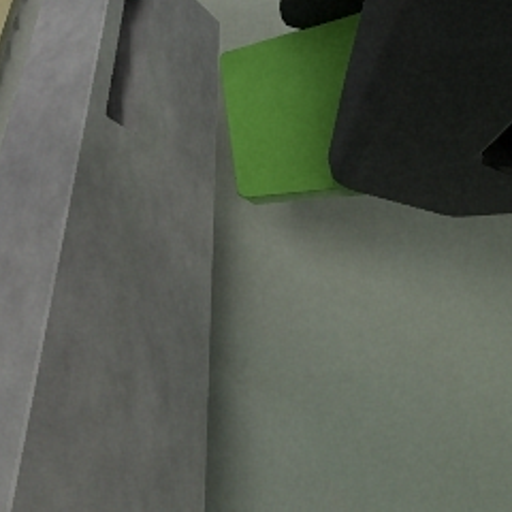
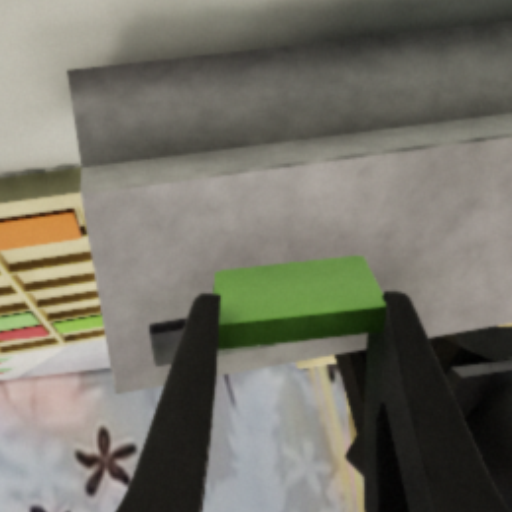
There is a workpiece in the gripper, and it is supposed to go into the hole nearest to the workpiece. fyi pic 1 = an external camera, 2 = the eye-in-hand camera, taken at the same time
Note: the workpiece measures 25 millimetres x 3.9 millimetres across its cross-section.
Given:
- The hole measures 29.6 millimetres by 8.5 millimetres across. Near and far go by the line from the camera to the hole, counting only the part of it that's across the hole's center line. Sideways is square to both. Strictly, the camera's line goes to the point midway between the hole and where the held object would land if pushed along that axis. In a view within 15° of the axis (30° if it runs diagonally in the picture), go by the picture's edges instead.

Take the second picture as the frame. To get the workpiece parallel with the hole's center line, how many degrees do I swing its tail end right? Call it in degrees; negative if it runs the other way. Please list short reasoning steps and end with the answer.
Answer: Leading end at (290, 273)
20 mm back along its center line: (299, 315)
If it were straight, that would be at (320, 317)
The difference has a component of 17.9 px left
At about 6.91 px/mm, that's 17.9 / 6.91 = 2.6 mm
Its tail end leans asin(2.6 / 20) = 7° that way, so its leading end points right
So: 7
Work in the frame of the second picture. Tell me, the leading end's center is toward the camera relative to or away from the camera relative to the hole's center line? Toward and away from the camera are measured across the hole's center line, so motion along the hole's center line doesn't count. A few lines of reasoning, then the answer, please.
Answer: The second picture: leading end at (290, 273), hole at (232, 332)
The first picture: leading end at (231, 122), hole at (133, 45)
Let g be the gap along the axis, d the offset away from the second picture's camera, and s the offset to the right in the second picture
s ≈ 13.6 mm
In the second picture it looks -5.6 mm out along the axis: 0.42 g + 0.9 d - 0.1 s = -5.6
In the first picture it looks 12.5 mm out along the axis: 0.82 g - 0.55 d - 0.16 s = 12.5
Solving: g = 11.2 mm, d = -9.9 mm
So: toward
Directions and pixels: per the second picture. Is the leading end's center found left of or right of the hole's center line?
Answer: right
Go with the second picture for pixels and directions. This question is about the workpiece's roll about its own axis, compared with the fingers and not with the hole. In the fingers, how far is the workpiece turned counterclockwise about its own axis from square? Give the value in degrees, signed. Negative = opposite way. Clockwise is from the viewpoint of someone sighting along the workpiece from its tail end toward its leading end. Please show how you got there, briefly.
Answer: Across its leading end, its midline runs from (215, 281) to (364, 265)
Square in the fingers, that would run from (215, 268) to (364, 277)
So it's rolled about 10° counterclockwise
So: 10
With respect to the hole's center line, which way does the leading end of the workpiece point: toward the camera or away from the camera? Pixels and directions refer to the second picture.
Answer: away
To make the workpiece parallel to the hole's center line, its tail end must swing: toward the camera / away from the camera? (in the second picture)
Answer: away
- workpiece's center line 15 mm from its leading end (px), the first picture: (332, 102)
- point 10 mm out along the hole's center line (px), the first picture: (183, 34)
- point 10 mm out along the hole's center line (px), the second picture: (241, 354)
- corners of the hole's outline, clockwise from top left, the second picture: (148, 324), (309, 297), (312, 339), (154, 367)
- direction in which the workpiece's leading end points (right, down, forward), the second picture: [-0.08, -0.29, 0.95]
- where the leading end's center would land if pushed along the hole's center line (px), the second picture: (276, 252)
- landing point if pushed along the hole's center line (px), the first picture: (172, 127)
